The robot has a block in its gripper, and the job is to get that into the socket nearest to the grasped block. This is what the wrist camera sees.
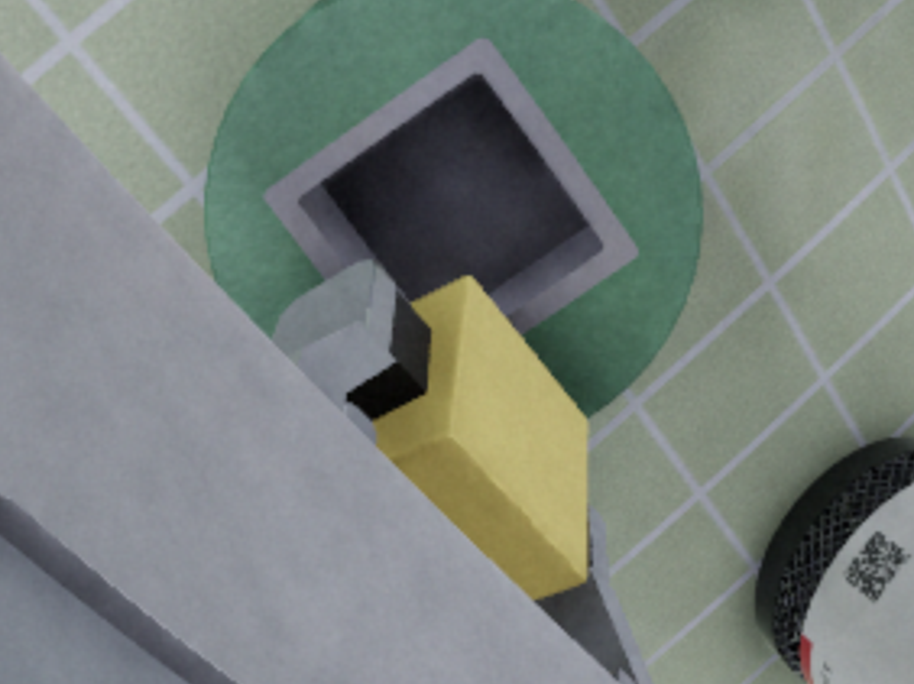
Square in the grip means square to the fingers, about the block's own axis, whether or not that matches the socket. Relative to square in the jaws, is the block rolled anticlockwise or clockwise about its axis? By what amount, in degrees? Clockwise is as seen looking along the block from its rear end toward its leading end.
0.9° clockwise
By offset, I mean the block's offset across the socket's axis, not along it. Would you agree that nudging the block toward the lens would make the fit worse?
No
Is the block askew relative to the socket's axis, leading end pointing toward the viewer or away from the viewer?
toward
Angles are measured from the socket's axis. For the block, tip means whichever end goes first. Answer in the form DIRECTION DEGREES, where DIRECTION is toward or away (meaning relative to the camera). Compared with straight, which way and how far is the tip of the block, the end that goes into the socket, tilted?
toward 21.2
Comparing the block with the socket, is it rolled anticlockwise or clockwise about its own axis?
clockwise
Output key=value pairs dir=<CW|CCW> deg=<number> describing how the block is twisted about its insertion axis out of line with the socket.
dir=CW deg=2.5
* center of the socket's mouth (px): [451, 224]
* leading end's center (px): [439, 390]
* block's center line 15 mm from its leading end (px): [427, 458]
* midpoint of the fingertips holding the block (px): [451, 408]
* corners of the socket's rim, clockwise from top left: [295, 200], [479, 68], [607, 249], [425, 371]
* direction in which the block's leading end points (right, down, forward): [0.13, -0.56, 0.82]
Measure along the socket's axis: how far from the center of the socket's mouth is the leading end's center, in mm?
Unclear from nearly end-on: roughly 4 to 24 mm. A side view would help.
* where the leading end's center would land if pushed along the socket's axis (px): [441, 371]
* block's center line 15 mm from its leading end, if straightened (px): [434, 427]
